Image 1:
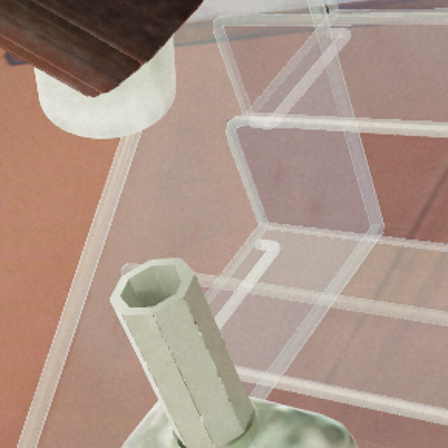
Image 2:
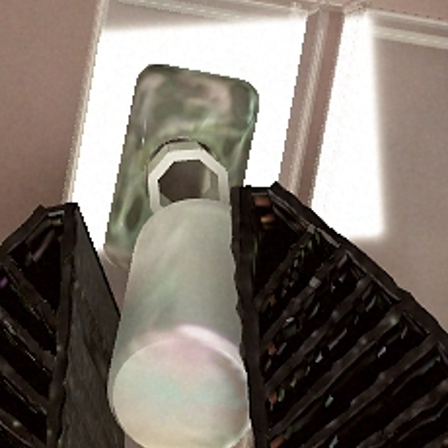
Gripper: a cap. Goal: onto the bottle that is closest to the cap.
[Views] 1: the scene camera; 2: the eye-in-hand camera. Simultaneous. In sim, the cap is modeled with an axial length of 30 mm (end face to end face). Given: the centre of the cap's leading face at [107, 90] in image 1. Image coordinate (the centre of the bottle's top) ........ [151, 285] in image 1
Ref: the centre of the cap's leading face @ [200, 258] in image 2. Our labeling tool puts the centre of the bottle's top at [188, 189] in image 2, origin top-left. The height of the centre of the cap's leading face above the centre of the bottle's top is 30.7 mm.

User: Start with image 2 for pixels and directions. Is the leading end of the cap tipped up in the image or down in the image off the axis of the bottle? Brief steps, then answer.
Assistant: Leading end at [200, 258]
30 mm back along its center line: [183, 400]
If it were straight, that would be at [213, 297]
The difference has a component of 106.9 px down in the image
At about 9.94 px/mm, that's 106.9 / 9.94 = 10.8 mm
Its back end leans asin(10.8 / 30) = 21° that way, so its leading end points up in the image
Answer: up
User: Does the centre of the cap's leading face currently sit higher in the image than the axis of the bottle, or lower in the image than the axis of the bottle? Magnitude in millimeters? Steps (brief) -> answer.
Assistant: Leading end at [200, 258], bottle at [188, 189]
Gap along the axis ≈ 30.7 mm
Pushed straight on, it lands at [191, 231]
Its miss has a component of 42.1 px down in the image
Scale that way ≈ 6.94 px/mm
Offset = 42.1 / 6.94 = 6.1 mm
Answer: 6.1 mm lower
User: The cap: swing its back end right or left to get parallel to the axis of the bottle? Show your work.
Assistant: Leading end at [200, 258]
30 mm back along its center line: [183, 400]
If it were straight, that would be at [213, 297]
The difference has a component of 28.9 px left
At about 10.01 px/mm, that's 28.9 / 10.01 = 2.9 mm
Its back end leans asin(2.9 / 30) = 6° that way, so its leading end points right
Answer: right
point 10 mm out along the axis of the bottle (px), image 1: [125, 228]
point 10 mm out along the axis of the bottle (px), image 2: [191, 195]
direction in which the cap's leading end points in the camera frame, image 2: [0.10, -0.39, 0.91]
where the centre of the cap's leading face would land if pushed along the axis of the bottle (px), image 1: [191, 284]
